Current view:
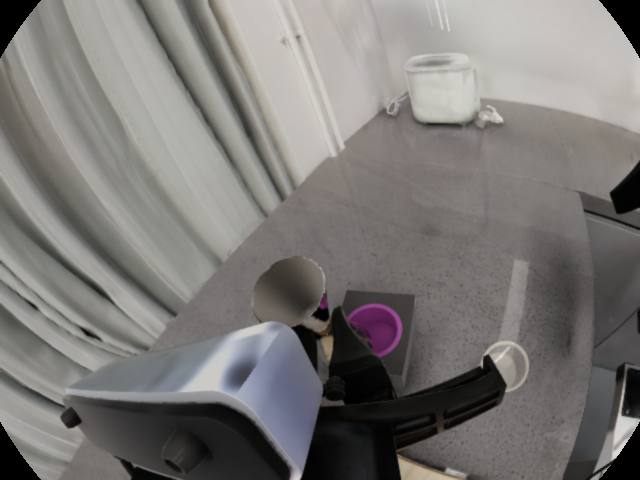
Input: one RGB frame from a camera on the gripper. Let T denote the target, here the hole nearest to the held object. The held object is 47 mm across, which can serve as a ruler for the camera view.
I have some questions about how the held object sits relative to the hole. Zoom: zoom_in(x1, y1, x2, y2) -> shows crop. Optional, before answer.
zoom_in(270, 230, 510, 470)
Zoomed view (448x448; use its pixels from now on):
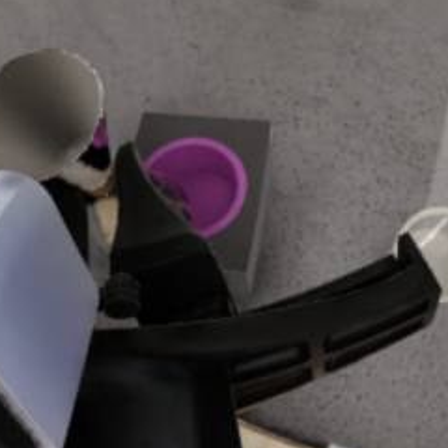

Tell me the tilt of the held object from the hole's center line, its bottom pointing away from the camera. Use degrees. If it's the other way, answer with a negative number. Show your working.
Bottom at (141, 216)
50 mm back along its center line: (106, 185)
If it were straight, that would be at (111, 170)
The difference has a component of 11.4 px towards the camera
At about 2.23 px/mm, that's 11.4 / 2.23 = 5.1 mm
Its upper end leans asin(5.1 / 50) = 6° that way, so its bottom points away from the camera
Final answer: +6

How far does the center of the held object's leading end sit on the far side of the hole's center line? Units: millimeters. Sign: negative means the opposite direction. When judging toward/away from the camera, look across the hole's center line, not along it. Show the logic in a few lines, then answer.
Bottom at (141, 216), hole at (189, 186)
Gap along the axis ≈ 25.2 mm
Pushed straight in, it lands at (152, 233)
Its miss has a component of 26.1 px towards the camera
Scale that way ≈ 1.71 px/mm
Offset = 26.1 / 1.71 = 15.3 mm
Final answer: -15.3

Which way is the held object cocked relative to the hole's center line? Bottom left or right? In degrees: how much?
right, 4 degrees

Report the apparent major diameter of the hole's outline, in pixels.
98 px

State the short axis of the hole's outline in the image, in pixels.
85 px

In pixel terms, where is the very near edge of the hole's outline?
(210, 226)

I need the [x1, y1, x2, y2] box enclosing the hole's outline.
[141, 144, 237, 232]

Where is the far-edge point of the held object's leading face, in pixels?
(122, 176)

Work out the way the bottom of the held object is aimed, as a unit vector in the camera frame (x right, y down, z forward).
[0.35, 0.59, 0.73]

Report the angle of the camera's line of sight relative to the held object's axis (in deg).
21 degrees

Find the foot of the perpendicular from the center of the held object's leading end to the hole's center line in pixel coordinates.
(181, 165)
